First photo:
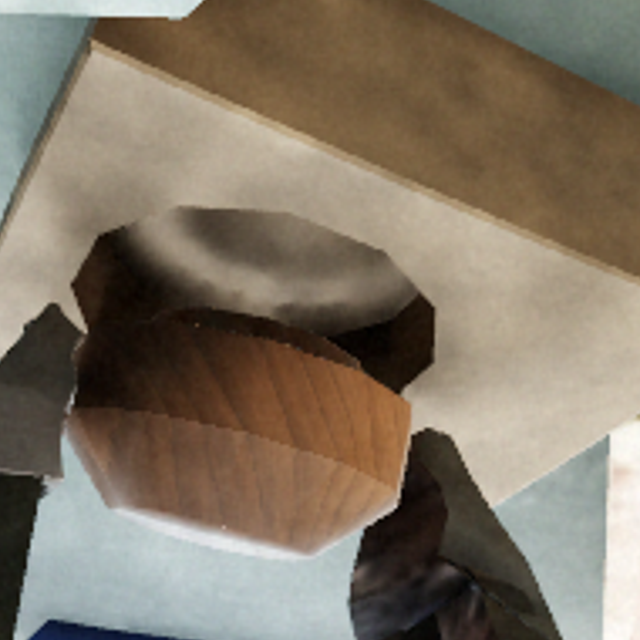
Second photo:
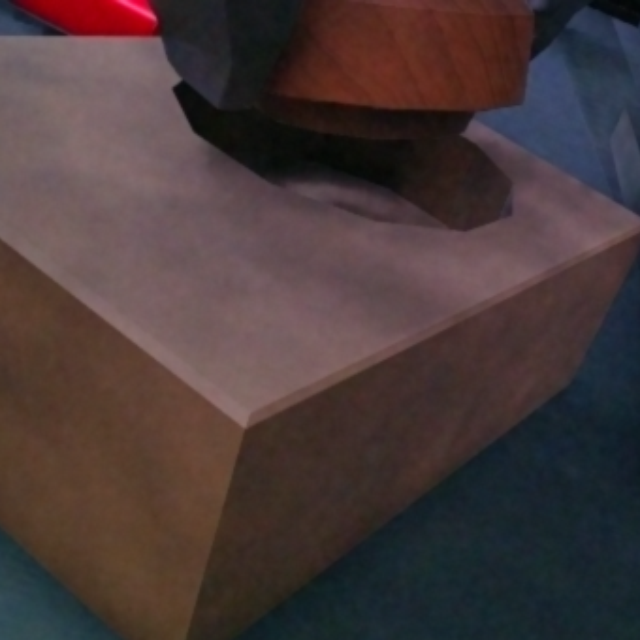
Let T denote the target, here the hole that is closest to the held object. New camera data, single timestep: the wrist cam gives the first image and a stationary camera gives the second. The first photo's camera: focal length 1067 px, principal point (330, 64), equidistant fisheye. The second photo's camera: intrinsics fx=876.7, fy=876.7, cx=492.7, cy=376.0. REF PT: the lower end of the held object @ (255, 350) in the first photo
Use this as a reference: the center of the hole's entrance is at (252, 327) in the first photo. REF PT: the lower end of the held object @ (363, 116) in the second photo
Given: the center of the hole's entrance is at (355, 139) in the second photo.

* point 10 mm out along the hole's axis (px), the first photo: (241, 391)
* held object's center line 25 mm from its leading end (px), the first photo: (209, 534)
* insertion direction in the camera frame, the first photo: [0.10, -0.66, 0.75]
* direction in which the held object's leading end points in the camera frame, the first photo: [0.20, -0.81, 0.55]
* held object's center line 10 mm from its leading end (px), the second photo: (367, 40)
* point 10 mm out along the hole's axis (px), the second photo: (375, 71)
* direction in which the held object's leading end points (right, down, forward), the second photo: [-0.12, 0.89, 0.44]
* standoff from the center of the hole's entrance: 4 mm
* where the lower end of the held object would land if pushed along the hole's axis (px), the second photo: (356, 141)
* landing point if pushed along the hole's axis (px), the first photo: (259, 326)
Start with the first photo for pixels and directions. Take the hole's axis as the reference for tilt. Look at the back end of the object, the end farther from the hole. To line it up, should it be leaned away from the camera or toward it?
Toward it
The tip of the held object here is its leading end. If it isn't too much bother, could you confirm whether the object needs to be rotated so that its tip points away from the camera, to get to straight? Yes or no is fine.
Yes
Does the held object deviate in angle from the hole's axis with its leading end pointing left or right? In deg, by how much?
right, 4 degrees
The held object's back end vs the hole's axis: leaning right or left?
left
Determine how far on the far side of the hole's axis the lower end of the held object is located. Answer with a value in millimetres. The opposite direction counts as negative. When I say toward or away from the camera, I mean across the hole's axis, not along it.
0
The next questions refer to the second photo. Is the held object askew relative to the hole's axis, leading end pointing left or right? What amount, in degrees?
right, 14 degrees
